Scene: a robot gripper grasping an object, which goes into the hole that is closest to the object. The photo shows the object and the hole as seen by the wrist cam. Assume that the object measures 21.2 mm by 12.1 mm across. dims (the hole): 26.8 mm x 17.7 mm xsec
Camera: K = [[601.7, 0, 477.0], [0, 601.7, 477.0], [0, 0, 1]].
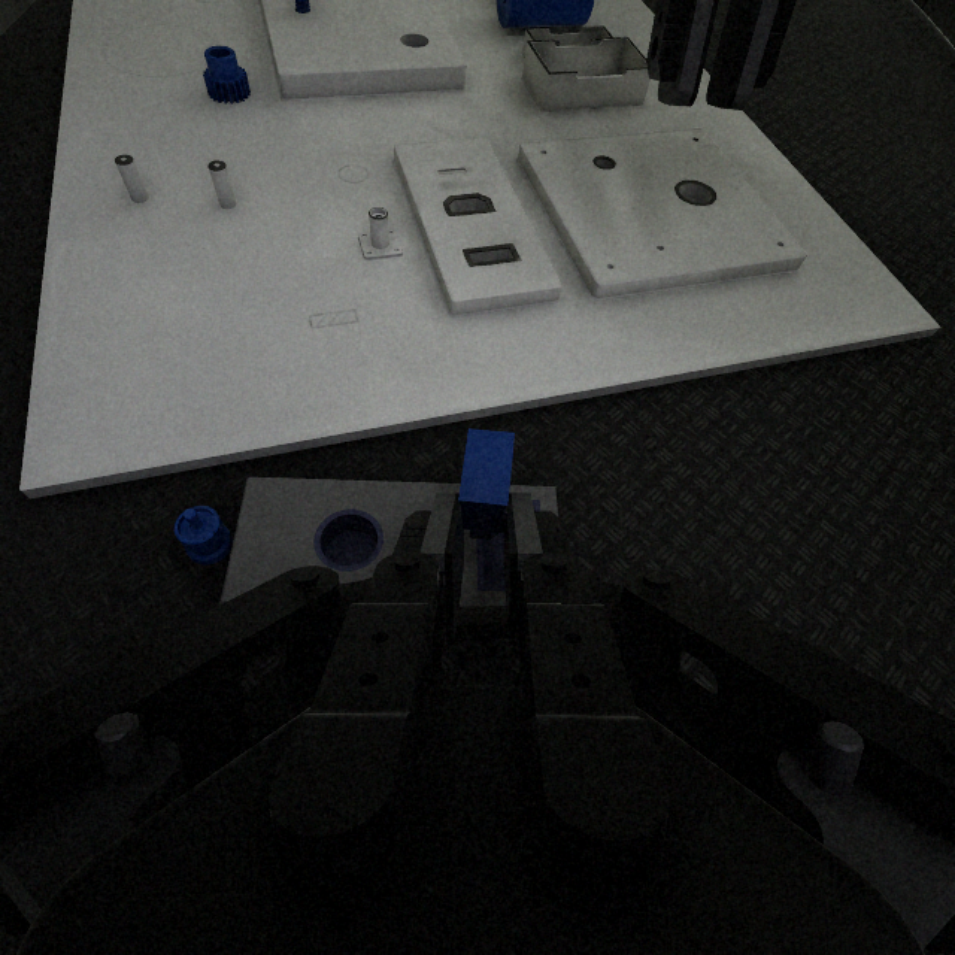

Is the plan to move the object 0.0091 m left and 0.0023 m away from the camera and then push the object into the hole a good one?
No. That move goes the wrong way. Swing the object's top 4 degrees right and 4 degrees away from the camera, pivoting on its lower end. Twist it 7 degrees counterclockwise, as seen from its top. Shift the object 0.0091 m right and 0.0023 m away from the camera. Then slide it straight in.
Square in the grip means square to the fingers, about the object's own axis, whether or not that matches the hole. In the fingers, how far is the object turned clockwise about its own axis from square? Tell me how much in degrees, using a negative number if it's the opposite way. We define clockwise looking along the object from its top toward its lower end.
+6
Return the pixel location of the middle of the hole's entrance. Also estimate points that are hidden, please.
[510, 543]
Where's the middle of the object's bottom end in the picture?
[486, 512]
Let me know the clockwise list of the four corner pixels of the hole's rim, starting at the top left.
[481, 505], [534, 507], [540, 583], [483, 582]
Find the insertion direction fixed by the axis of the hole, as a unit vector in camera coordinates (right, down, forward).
[-0.08, 0.52, 0.85]
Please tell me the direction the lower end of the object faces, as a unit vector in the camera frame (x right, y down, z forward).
[0.01, 0.48, 0.88]
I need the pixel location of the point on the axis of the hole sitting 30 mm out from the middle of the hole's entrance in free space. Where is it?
[524, 496]
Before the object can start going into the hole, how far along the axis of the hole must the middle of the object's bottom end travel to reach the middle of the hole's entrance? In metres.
0.0200 m
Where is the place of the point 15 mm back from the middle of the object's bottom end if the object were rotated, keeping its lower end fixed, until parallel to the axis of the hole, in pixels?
[492, 486]
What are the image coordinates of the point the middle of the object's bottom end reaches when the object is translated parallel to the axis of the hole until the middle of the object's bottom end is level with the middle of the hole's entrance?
[480, 542]
